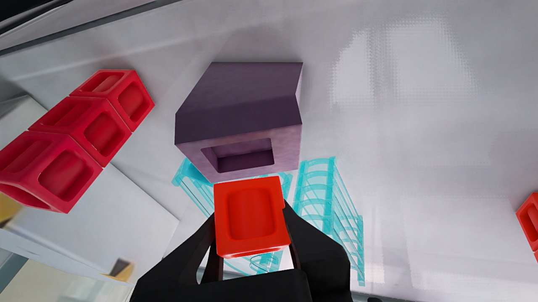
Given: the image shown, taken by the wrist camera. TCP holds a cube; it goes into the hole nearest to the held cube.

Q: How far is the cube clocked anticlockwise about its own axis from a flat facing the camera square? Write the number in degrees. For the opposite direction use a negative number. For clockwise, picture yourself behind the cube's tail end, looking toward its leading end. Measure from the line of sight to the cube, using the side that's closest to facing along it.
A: 0
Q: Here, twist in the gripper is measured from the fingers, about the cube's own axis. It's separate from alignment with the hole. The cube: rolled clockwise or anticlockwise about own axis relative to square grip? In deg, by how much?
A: 7° clockwise
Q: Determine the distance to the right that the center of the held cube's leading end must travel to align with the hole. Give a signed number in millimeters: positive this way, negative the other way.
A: -2
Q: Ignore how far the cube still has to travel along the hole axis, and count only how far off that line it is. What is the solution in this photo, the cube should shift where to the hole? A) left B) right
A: A
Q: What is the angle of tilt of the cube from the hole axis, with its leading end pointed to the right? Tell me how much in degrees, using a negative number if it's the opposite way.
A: -1
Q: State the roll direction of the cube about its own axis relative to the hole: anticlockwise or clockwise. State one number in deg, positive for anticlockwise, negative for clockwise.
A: -7
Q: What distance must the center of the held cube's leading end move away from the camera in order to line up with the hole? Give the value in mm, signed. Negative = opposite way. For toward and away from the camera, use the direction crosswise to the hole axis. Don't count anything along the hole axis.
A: -2
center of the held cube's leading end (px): [247, 188]
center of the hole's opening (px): [241, 157]
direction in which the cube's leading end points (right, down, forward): [-0.15, -0.89, 0.43]
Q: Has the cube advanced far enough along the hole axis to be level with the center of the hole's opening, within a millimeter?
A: no
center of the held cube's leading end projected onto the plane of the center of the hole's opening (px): [244, 158]
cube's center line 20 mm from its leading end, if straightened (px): [250, 215]
